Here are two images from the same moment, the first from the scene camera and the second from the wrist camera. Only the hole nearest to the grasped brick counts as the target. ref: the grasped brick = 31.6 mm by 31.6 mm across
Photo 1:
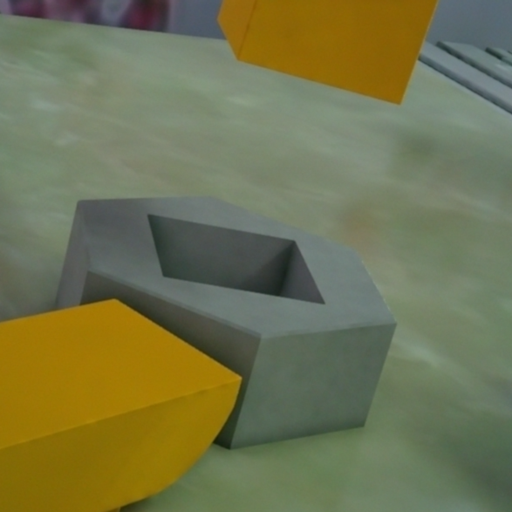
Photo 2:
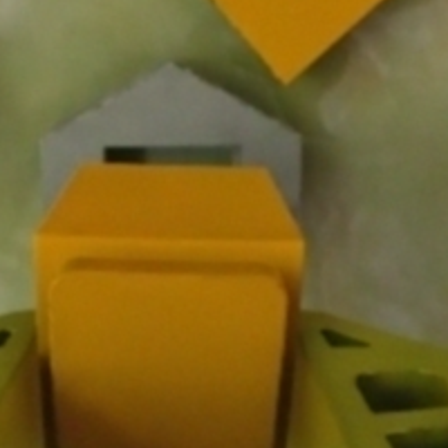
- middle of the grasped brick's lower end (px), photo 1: (305, 61)
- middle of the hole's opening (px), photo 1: (233, 257)
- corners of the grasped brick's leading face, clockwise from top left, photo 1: (216, 19), (366, 61), (401, 105), (236, 60)
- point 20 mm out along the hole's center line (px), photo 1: (257, 166)
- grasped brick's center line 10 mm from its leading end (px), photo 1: (322, 10)
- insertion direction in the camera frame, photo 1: [-0.24, 0.90, 0.37]
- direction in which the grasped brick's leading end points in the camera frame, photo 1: [-0.29, 0.89, 0.34]
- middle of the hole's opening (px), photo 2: (173, 213)
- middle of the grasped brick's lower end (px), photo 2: (171, 253)
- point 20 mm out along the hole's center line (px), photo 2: (177, 238)
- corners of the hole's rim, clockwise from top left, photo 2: (102, 146), (242, 144), (240, 274), (106, 277)
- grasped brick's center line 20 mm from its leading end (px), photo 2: (169, 299)
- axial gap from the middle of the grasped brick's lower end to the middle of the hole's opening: 44 mm
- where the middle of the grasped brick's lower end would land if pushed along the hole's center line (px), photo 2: (162, 192)
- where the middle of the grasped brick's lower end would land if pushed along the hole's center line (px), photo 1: (248, 269)
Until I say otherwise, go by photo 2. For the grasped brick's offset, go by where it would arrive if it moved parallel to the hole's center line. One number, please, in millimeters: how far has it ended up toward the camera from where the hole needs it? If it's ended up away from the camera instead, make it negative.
+5 mm
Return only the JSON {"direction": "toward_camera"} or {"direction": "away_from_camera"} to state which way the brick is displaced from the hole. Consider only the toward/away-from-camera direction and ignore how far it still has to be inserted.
{"direction": "toward_camera"}
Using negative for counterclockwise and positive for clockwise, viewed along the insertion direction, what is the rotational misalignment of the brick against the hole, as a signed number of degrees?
+1.8°
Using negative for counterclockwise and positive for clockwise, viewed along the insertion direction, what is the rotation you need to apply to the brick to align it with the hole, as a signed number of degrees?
-1.8°
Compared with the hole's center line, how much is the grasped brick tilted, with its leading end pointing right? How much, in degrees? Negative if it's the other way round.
3.5
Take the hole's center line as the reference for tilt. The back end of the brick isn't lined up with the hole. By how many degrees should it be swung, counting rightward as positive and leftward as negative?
+3.5°
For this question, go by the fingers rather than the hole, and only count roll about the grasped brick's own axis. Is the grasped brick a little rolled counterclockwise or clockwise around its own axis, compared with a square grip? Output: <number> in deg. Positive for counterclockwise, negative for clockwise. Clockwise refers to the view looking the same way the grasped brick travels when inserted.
-1.3
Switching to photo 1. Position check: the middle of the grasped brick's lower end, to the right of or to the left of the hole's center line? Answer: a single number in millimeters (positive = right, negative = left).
4
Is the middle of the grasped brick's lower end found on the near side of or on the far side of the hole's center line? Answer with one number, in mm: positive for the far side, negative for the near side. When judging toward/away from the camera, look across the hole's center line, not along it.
-4
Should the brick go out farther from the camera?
Yes
